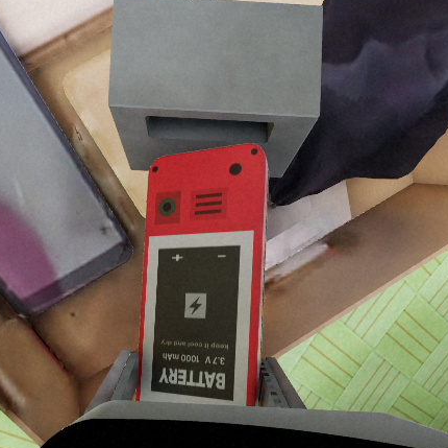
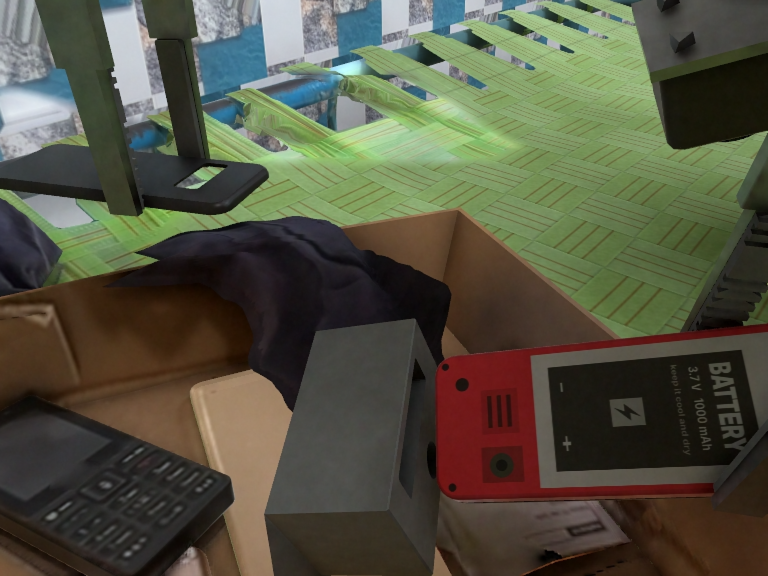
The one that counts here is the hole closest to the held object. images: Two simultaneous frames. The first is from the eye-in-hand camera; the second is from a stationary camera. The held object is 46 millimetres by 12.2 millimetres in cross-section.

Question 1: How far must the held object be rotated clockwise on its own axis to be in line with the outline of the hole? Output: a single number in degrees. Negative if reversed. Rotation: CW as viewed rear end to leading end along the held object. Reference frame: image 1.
21
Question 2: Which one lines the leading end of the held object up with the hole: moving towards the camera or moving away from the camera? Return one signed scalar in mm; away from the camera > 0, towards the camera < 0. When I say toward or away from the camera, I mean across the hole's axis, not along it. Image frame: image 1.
-4.2
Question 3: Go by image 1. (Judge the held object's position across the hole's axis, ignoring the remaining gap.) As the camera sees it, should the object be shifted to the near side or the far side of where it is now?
the near side
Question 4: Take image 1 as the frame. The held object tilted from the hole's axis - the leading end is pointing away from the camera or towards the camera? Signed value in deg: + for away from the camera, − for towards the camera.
0
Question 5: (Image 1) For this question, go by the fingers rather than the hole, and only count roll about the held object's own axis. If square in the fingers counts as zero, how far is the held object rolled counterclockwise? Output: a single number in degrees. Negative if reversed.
20
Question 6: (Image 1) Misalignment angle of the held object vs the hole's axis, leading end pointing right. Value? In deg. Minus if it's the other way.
1
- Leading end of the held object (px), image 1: (208, 156)
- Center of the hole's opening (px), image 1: (208, 130)
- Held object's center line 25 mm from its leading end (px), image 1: (204, 220)
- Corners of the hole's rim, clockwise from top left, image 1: (144, 115), (275, 122), (266, 143), (148, 137)
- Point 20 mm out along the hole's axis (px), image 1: (206, 182)
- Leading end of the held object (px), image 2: (440, 429)
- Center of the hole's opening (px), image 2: (413, 424)
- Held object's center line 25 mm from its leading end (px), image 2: (516, 424)
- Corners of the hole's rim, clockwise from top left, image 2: (415, 356), (426, 379), (411, 500), (398, 479)
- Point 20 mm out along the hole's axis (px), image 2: (473, 420)
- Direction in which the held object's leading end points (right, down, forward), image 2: [-0.93, 0.14, 0.34]
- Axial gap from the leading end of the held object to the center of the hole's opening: 7.8 mm
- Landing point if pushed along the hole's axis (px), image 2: (417, 430)
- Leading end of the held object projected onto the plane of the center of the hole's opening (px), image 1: (208, 137)
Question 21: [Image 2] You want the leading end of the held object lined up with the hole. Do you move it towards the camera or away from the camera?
Towards
